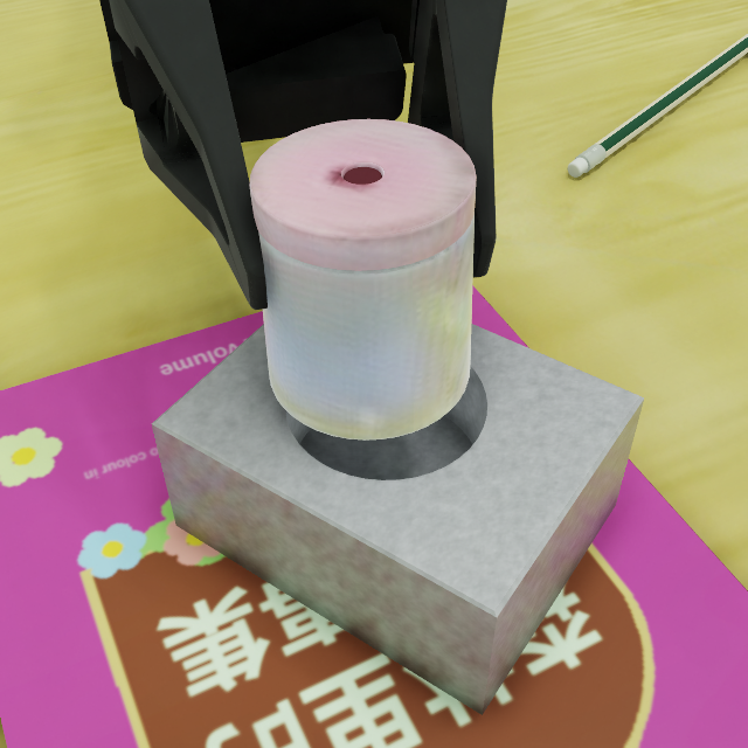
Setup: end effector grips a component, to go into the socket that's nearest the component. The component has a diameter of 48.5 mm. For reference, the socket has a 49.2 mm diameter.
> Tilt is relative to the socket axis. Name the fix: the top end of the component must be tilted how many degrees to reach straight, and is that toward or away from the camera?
3 degrees toward the camera
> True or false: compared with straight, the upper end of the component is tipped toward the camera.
False
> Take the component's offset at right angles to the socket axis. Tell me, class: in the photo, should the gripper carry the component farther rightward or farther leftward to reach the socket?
It should carry it farther rightward.
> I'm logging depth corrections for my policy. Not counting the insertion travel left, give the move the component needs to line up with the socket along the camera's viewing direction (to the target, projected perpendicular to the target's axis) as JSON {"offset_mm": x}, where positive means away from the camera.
{"offset_mm": -4.9}
